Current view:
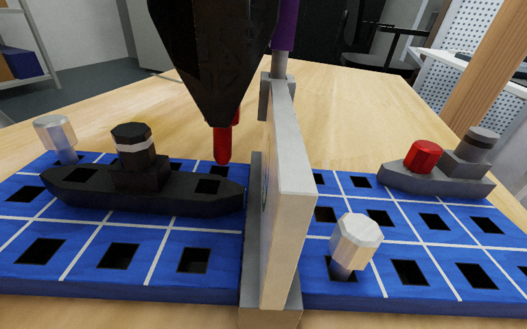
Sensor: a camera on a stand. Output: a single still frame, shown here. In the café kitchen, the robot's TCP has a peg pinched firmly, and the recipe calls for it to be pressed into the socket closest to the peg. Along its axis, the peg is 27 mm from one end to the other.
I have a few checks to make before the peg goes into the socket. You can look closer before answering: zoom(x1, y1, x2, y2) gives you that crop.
zoom(150, 120, 260, 230)
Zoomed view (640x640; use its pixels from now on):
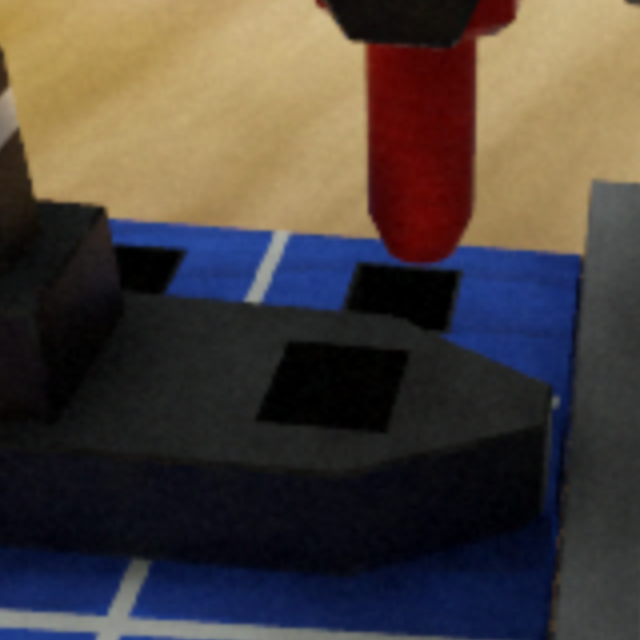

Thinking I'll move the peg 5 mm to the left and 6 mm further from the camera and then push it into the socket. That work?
Not yet. That move goes the wrong way. Tilt the peg's upper end 8° nearer to the camera, pivoting on its bottom. Move the peg 5 mm to the left and 6 mm nearer to the camera. Then push it straight in.

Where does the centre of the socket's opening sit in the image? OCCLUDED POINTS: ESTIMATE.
x=335, y=385

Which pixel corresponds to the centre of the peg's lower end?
x=421, y=252

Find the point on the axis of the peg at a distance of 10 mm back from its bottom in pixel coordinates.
x=421, y=100

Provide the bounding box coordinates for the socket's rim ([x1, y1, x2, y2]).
[253, 339, 411, 434]

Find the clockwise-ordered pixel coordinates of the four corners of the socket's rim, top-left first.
x=288, y=339, x=411, y=350, x=386, y=434, x=253, y=421

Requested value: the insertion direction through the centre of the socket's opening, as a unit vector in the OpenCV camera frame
[-0.09, 0.81, 0.57]

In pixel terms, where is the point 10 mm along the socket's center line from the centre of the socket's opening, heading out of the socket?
x=326, y=250

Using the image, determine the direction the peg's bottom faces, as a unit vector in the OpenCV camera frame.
[-0.08, 0.89, 0.45]

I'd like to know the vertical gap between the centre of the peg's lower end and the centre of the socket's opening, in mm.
6

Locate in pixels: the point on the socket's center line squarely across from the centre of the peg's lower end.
x=330, y=311

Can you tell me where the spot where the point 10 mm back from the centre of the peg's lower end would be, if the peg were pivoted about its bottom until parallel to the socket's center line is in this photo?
x=419, y=111

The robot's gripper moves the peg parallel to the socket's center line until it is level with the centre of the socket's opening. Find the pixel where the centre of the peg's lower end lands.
x=422, y=322
